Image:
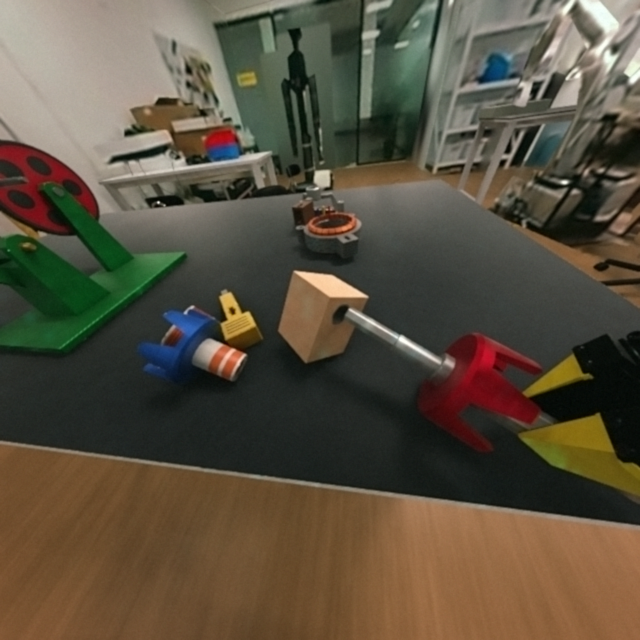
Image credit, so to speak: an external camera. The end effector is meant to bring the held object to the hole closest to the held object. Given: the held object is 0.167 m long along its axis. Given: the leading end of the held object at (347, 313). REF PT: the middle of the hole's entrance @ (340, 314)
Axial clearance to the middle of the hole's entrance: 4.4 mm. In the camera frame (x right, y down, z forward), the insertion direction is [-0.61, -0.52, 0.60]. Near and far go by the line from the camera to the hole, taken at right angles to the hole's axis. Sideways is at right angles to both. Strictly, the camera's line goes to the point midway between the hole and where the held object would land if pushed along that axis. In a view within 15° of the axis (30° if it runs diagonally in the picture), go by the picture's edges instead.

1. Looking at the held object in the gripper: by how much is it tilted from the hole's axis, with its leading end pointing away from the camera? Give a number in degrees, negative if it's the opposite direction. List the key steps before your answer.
If it were straight, the held object would be seen about 58° from end-on
It's seen about 78° from end-on
Its back end leans 78 - 58 = 20° further from the camera, so its leading end points nearer to the camera
Answer: -20
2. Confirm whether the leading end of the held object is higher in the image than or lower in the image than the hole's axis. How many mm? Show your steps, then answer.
Leading end at (347, 313), hole at (340, 314)
Gap along the axis ≈ 4.4 mm
Pushed straight in, it lands at (343, 310)
Its miss has a component of 4.9 px toward the top of the picture
Scale that way ≈ 1.36 px/mm
Offset = 4.9 / 1.36 = 3.6 mm
Answer: 3.6 mm higher
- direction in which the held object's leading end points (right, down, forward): [-0.80, -0.52, 0.31]
